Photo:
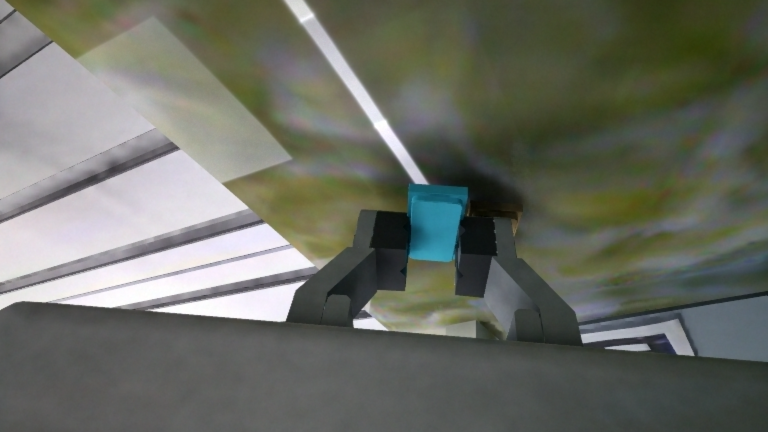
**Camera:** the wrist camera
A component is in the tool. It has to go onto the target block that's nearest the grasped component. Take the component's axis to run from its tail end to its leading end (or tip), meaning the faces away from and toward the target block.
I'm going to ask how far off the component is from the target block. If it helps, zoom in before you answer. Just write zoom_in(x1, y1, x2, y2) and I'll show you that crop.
zoom_in(230, 0, 580, 350)
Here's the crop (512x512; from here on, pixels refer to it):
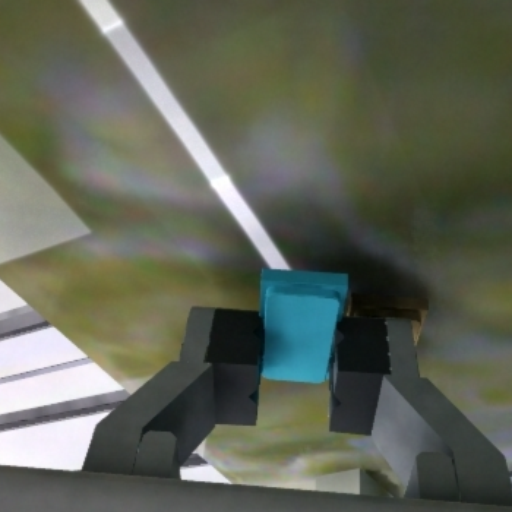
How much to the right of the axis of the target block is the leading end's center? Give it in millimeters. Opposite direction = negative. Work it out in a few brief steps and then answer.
Leading end at (298, 321), target block at (372, 377)
Gap along the axis ≈ 4.1 mm
Pushed straight on, it lands at (299, 306)
Its miss has a component of 73.4 px to the left
Scale that way ≈ 4.62 px/mm
Offset = 73.4 / 4.62 = 15.9 mm
Answer: -15.9
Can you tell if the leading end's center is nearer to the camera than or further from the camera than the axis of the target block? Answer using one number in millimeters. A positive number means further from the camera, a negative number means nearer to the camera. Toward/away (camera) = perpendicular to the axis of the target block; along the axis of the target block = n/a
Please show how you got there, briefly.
Leading end at (298, 321), target block at (372, 377)
Gap along the axis ≈ 4.1 mm
Pushed straight on, it lands at (299, 306)
Its miss has a component of 69.2 px nearer to the camera
Scale that way ≈ 2.65 px/mm
Offset = 69.2 / 2.65 = 26.1 mm
Answer: -26.1
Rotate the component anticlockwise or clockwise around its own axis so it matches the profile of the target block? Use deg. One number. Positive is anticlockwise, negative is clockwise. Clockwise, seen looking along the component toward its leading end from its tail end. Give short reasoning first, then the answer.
Across its leading end, its midline runs from (260, 319) to (338, 324)
Matched to the target block, that would run from (260, 319) to (338, 324)
So it's rolled about 0°
Answer: 0
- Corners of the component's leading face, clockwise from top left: (262, 267), (348, 273), (329, 367), (258, 361)
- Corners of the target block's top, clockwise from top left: (355, 314), (423, 319), (386, 427), (331, 422)
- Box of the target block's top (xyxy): [331, 314, 423, 427]
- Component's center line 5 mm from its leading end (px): (297, 342)
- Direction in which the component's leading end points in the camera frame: [0.10, -0.80, 0.60]
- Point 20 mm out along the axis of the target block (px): (373, 455)
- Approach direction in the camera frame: [0.12, -0.79, 0.60]
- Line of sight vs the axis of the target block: 57°
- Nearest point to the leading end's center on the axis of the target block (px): (372, 392)
